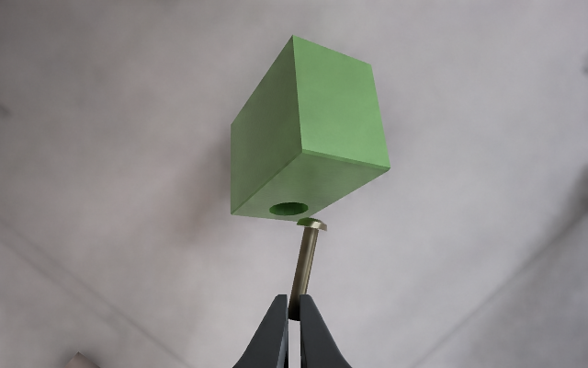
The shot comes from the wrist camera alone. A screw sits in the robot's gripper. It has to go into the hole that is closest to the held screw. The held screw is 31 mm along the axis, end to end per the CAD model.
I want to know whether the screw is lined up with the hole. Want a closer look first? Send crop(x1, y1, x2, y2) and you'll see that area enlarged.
crop(200, 188, 380, 368)
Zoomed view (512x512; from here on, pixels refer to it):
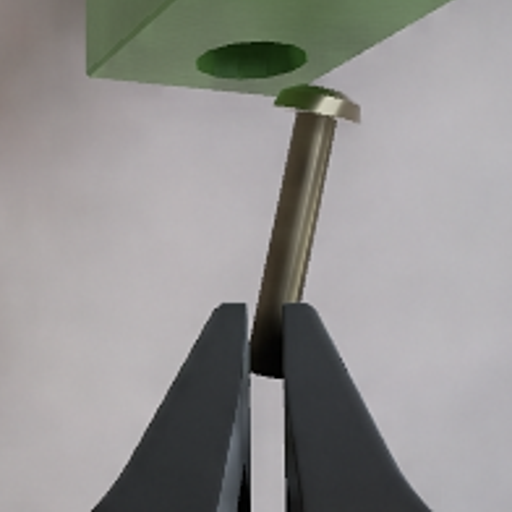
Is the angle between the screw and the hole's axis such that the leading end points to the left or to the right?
right
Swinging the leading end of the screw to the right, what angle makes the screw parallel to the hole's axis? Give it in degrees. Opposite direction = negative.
-16
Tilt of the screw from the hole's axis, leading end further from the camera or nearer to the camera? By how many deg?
nearer, 13 deg
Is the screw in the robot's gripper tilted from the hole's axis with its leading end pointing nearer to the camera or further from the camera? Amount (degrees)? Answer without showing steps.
nearer, 13 deg
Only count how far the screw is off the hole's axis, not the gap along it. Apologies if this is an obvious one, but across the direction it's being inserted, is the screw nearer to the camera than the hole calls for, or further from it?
nearer
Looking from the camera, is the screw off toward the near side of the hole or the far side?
Near side
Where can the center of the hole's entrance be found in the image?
x=251, y=61
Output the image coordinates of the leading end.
x=322, y=89
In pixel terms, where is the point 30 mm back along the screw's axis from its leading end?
x=267, y=363
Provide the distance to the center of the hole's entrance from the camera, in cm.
12.0 cm
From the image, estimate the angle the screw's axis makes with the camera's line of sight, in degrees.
85 deg
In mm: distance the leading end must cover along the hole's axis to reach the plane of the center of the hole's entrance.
4.8 mm
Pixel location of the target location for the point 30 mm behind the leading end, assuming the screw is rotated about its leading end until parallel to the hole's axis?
x=347, y=373
